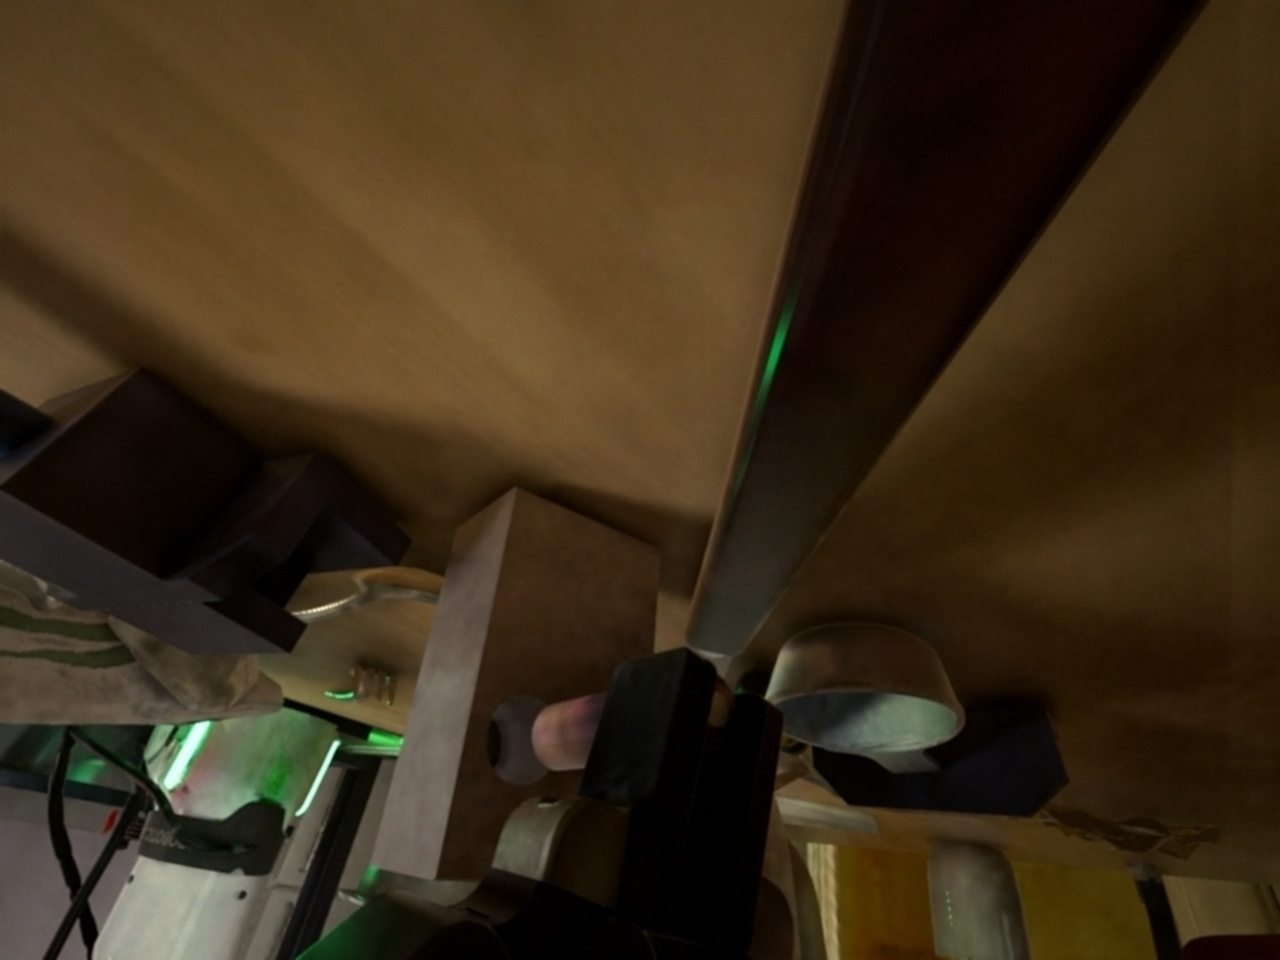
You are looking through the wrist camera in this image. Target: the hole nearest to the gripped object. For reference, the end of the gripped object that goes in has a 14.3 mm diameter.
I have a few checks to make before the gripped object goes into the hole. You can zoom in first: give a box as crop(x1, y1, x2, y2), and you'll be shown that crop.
crop(450, 650, 610, 810)
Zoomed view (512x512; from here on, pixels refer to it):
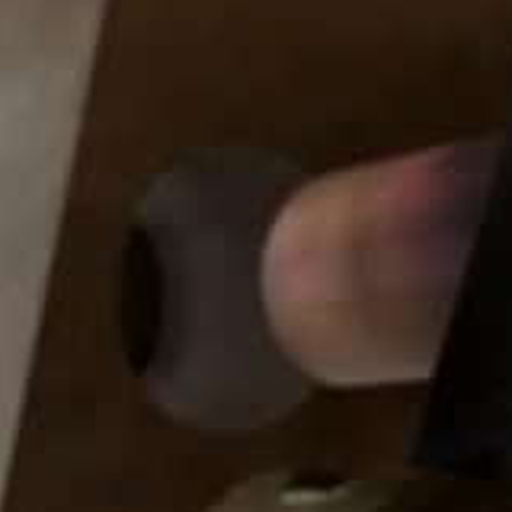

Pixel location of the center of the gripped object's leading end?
[343, 276]

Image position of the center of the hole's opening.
[237, 284]

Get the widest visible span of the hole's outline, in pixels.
291 px

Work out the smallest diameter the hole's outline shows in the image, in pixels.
235 px

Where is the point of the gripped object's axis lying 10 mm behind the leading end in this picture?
[423, 262]

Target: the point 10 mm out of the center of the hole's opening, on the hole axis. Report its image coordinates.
[308, 274]

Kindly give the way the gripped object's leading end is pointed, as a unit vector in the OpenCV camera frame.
[-0.64, 0.38, 0.67]

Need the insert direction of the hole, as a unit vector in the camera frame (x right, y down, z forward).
[-0.64, 0.36, 0.68]

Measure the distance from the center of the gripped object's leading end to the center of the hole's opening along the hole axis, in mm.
11.1 mm

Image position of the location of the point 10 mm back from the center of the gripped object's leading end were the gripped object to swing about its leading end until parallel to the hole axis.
[423, 265]

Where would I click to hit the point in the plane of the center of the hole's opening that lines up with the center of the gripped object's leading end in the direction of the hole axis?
[264, 287]

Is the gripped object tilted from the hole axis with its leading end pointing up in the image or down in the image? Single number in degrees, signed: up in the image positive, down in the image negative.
-1

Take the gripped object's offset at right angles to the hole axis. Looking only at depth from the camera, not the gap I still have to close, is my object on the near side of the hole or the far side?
It's on the far side.

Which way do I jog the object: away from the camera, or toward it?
toward
